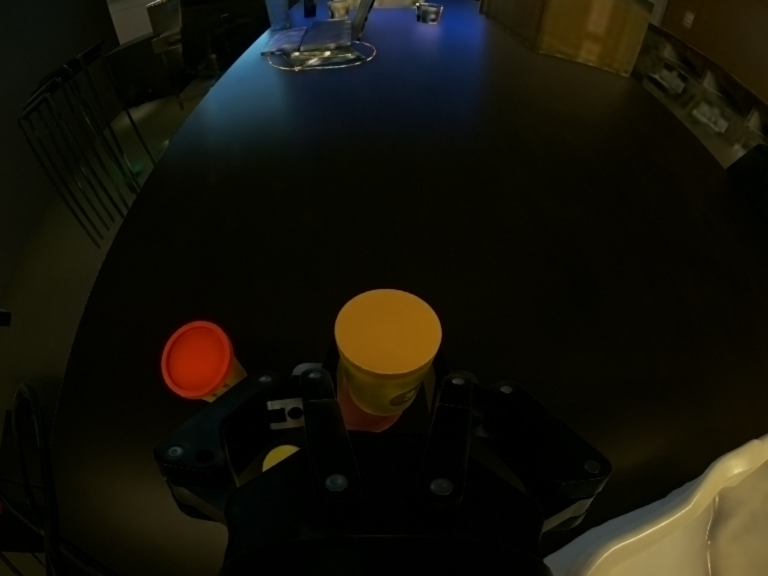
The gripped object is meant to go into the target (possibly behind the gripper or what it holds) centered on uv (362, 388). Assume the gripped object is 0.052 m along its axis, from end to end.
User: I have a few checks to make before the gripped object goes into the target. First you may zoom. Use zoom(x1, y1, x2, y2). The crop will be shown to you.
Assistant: zoom(250, 260, 480, 490)
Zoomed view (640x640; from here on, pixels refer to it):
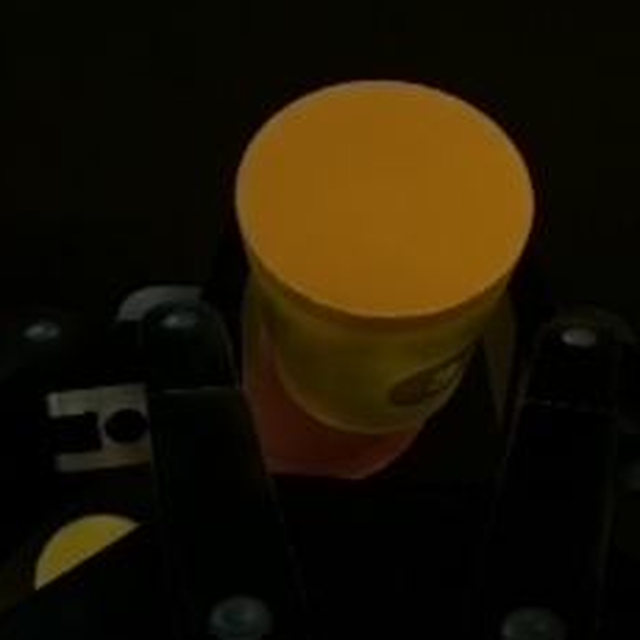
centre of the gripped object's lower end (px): (369, 348)
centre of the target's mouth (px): (312, 357)
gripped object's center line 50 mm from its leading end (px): (384, 195)
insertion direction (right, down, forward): [-0.01, 0.54, 0.84]
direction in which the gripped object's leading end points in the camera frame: [-0.05, 0.70, 0.71]
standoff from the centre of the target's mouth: 14 mm
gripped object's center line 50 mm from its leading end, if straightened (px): (372, 255)
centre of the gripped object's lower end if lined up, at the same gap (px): (309, 339)
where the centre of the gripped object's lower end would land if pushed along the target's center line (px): (369, 365)
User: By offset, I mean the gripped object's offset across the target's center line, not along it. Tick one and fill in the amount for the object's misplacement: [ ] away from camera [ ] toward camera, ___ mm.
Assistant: Toward camera, 3 mm
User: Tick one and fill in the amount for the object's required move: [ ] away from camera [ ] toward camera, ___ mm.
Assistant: Away from camera, 3 mm
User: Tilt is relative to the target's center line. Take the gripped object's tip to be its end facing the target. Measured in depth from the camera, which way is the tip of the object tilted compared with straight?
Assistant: Toward the camera
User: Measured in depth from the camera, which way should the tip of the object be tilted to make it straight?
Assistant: Away from the camera
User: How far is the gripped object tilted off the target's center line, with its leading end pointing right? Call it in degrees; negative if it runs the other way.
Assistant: -3
